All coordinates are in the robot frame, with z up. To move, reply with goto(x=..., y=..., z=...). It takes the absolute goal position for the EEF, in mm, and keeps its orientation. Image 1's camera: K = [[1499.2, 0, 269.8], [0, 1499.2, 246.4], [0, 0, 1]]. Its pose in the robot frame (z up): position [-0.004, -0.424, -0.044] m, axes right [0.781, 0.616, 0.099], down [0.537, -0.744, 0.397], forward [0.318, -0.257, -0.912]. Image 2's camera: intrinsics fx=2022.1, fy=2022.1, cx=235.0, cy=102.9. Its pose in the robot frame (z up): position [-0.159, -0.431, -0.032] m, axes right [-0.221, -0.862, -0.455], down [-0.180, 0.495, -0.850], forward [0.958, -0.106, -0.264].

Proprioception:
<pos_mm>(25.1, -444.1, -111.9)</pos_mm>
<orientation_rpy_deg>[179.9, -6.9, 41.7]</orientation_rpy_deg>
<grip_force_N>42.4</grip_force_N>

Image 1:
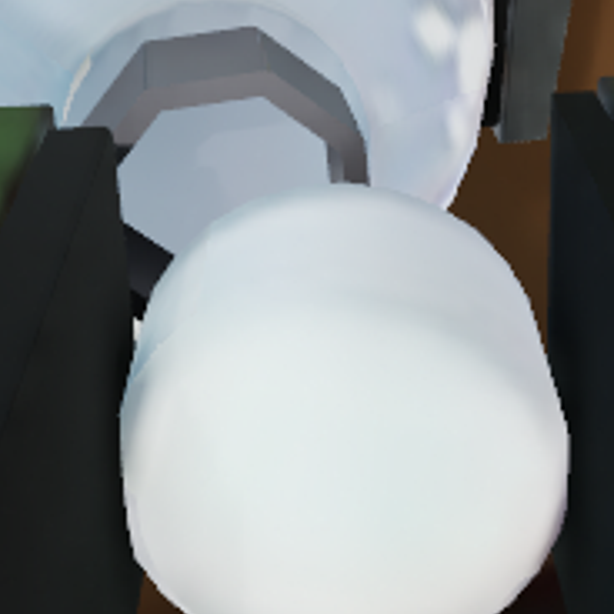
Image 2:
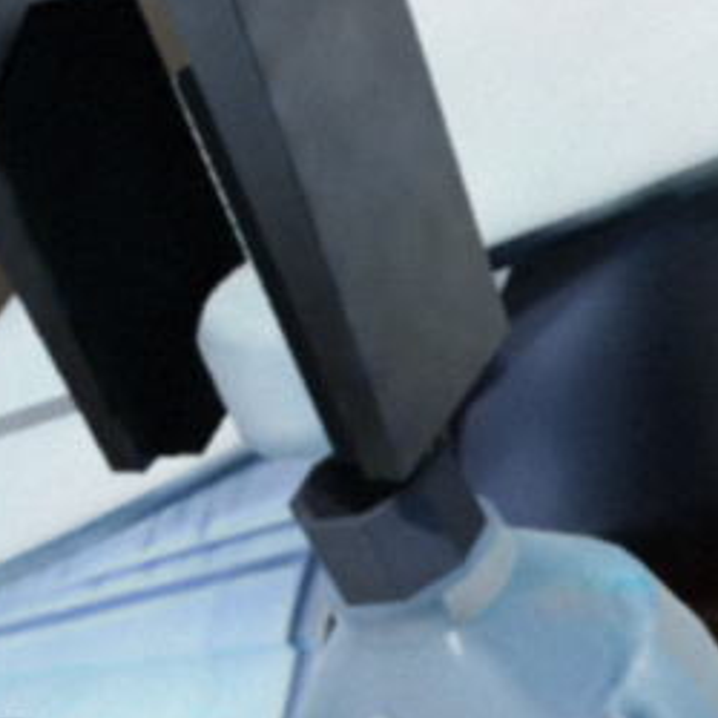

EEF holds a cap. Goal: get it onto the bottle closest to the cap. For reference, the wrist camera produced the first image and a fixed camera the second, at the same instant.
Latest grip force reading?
42.4 N
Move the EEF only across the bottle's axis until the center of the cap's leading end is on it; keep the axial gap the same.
goto(x=16.4, y=-441.9, z=-111.9)
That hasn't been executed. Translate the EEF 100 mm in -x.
goto(x=-74.9, y=-444.1, z=-111.9)
